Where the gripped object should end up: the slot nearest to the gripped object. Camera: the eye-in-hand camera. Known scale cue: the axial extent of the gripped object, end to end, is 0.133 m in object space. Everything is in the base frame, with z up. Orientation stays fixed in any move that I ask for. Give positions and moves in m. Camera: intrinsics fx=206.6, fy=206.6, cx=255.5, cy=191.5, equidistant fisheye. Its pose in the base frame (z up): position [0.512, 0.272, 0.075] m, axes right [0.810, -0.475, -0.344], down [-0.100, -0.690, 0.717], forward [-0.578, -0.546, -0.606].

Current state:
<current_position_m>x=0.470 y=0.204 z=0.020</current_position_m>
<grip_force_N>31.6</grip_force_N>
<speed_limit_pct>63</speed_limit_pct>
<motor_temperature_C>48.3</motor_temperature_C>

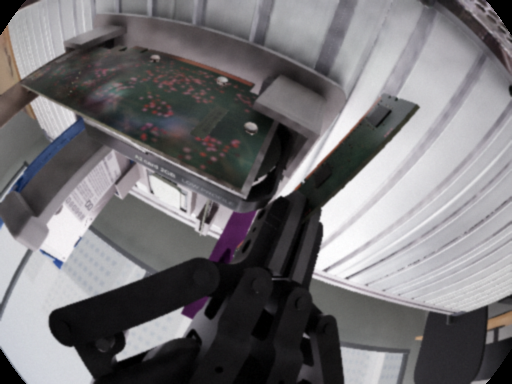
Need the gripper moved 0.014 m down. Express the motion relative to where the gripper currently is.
x=0.000 y=0.000 z=-0.014
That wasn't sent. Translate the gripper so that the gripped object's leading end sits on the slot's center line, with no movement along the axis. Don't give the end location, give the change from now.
x=-0.003 y=0.003 z=-0.002
